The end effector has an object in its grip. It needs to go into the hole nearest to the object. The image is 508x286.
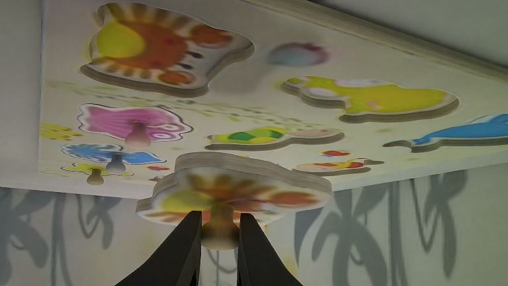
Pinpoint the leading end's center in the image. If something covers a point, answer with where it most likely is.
(227, 196)

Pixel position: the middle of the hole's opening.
(162, 61)

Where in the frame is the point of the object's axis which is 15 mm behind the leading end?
(223, 248)

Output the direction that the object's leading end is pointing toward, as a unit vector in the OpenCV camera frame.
[0.04, -0.90, 0.43]

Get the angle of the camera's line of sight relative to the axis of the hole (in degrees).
66°

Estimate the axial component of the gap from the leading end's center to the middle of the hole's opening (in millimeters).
41.3 mm

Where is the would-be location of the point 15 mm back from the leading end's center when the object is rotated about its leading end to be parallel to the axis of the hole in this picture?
(224, 249)

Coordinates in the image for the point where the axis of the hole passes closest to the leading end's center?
(148, 192)

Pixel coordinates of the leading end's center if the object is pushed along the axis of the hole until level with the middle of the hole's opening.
(235, 65)

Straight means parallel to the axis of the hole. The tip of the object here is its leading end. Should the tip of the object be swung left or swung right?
It should be swung left.

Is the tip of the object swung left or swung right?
It's swung right.

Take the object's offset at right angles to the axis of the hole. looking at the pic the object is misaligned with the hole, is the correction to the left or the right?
to the left

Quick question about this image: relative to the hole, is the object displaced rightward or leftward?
It's displaced rightward.

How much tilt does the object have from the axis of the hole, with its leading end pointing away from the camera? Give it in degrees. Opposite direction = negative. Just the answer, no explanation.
11
